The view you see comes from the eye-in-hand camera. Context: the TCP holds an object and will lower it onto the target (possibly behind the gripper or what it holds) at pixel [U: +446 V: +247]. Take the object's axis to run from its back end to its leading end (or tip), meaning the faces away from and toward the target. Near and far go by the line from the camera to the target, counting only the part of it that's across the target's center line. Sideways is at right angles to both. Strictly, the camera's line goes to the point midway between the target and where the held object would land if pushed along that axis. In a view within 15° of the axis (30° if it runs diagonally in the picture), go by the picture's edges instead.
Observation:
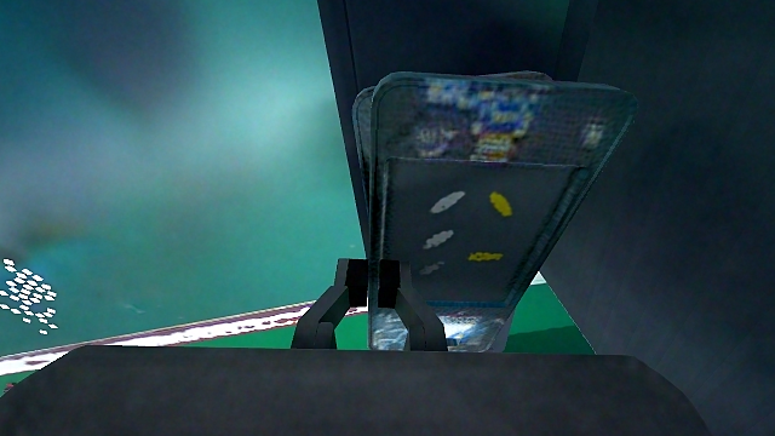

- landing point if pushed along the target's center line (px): (444, 242)
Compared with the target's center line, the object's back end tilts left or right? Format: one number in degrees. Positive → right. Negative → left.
-2
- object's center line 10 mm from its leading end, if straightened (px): (453, 272)
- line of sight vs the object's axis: 49°
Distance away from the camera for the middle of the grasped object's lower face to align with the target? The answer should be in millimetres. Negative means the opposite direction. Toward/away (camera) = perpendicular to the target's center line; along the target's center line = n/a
4
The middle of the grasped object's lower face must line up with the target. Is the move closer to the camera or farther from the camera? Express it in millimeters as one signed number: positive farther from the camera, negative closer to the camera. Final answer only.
4
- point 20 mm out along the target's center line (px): (453, 272)
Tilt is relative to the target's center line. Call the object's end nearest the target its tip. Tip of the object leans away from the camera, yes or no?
No
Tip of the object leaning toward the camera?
Yes
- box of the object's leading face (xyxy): [367, 68, 628, 339]
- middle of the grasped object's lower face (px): (449, 258)
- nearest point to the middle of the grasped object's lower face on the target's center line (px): (451, 263)
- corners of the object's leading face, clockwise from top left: (372, 68), (628, 84), (481, 339), (367, 337)
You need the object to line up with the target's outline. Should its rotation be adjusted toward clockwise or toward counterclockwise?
It should be adjusted toward counterclockwise.
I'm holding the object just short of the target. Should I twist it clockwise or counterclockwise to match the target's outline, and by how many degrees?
Counterclockwise, 8 degrees.
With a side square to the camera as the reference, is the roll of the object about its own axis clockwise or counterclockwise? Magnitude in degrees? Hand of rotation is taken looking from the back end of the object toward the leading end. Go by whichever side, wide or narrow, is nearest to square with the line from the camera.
clockwise, 21°
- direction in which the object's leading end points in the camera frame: [-0.01, -0.63, 0.78]
